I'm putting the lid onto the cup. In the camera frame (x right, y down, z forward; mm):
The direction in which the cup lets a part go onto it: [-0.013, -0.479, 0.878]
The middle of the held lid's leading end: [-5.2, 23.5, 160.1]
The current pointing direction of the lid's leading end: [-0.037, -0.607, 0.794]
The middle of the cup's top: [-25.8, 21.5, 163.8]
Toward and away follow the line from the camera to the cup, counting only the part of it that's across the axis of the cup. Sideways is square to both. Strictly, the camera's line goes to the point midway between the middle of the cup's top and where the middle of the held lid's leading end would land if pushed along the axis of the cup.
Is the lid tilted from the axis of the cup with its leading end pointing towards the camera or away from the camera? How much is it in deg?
8° towards
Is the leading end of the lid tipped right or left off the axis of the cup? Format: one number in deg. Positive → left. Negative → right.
3
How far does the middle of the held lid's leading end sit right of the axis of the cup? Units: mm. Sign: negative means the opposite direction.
20
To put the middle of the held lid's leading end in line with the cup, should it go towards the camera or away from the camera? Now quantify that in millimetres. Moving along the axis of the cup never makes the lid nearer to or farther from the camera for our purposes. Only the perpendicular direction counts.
3 mm away
